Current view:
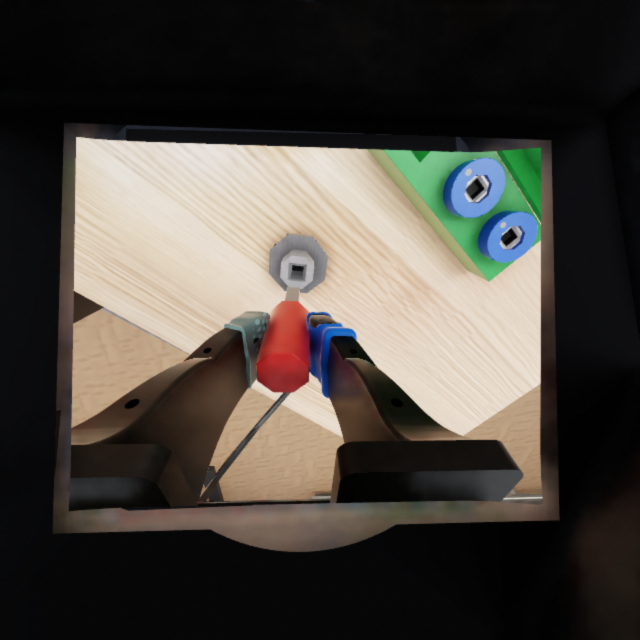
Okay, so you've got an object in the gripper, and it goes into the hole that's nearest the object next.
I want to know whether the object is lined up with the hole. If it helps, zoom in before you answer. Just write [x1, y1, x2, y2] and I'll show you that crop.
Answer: [260, 220, 360, 320]
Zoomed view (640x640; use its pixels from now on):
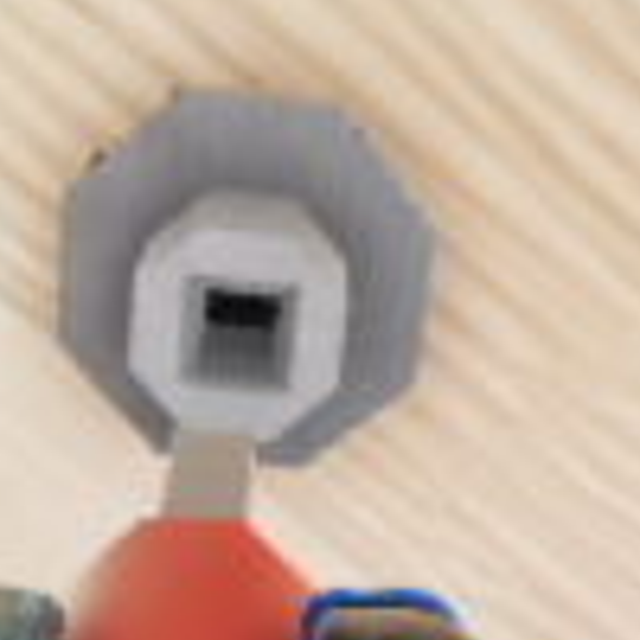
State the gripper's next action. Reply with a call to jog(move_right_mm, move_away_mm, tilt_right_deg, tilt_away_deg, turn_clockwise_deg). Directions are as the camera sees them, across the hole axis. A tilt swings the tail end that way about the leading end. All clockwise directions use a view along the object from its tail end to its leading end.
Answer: jog(0.3, -3.3, -1, -1, 5)
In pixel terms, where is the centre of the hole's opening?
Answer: (237, 336)
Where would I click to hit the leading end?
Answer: (215, 460)
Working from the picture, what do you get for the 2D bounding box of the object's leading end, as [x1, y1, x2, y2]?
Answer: [177, 424, 252, 494]
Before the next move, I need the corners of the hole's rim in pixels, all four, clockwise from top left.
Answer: (187, 278), (295, 290), (284, 392), (180, 381)
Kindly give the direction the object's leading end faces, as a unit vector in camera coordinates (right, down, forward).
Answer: [-0.04, -0.48, 0.88]
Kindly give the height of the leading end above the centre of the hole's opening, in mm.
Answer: 31.0 mm
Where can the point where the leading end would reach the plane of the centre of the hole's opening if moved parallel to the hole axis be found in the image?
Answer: (230, 363)
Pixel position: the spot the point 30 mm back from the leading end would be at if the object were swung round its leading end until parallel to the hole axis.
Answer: (194, 591)
